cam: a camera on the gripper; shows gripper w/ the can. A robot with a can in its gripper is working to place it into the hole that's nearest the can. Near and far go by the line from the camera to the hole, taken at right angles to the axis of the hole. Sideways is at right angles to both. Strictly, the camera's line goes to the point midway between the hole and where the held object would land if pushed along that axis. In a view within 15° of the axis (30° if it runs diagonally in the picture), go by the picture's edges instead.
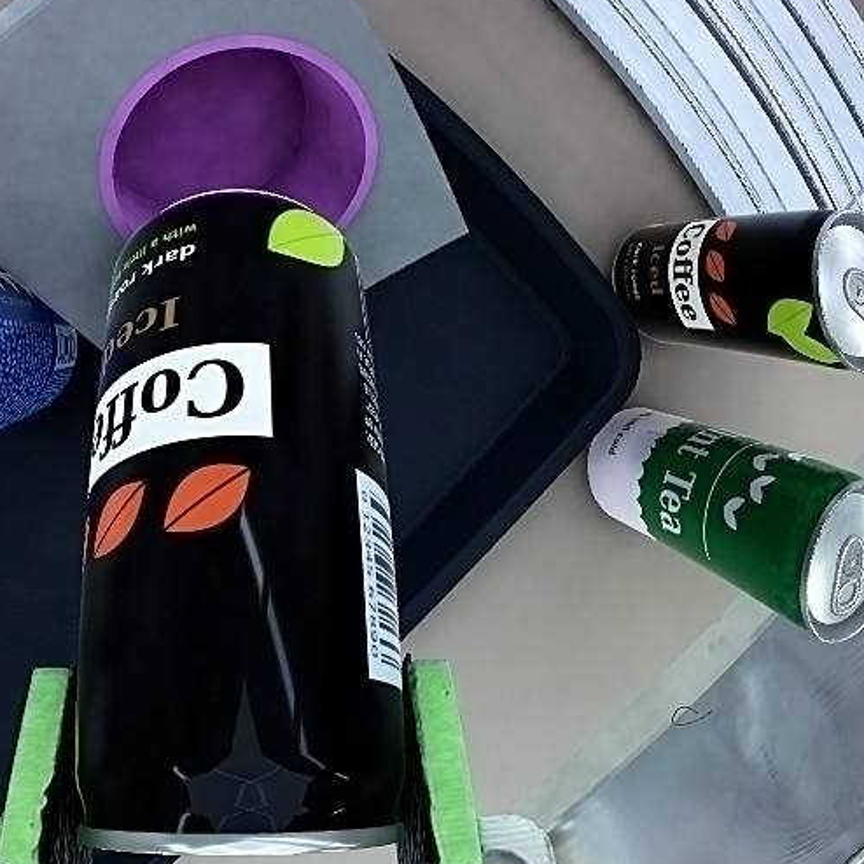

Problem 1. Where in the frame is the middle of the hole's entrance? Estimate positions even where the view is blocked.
x=244, y=166

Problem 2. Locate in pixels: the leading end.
x=237, y=267

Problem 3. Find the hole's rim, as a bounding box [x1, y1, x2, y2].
[113, 47, 365, 271]

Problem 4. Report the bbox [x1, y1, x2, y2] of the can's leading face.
[128, 185, 345, 332]

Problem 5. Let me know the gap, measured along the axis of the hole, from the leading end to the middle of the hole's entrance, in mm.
9

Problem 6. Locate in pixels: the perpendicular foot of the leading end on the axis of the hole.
x=255, y=180

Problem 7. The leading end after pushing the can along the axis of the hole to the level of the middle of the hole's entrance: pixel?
x=227, y=250

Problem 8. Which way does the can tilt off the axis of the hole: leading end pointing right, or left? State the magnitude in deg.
20° right

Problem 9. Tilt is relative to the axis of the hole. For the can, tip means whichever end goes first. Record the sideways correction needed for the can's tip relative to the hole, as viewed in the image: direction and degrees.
Left, 20°

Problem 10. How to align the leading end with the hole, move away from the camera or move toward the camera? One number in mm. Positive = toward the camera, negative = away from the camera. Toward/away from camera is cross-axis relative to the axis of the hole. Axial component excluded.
17

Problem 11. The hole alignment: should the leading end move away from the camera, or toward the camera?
Toward

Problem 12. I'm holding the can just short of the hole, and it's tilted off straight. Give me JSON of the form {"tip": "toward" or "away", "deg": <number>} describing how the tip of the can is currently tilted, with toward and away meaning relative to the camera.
{"tip": "toward", "deg": 7}

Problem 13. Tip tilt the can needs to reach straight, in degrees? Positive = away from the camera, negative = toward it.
+7°

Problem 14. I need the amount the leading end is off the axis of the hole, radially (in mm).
22
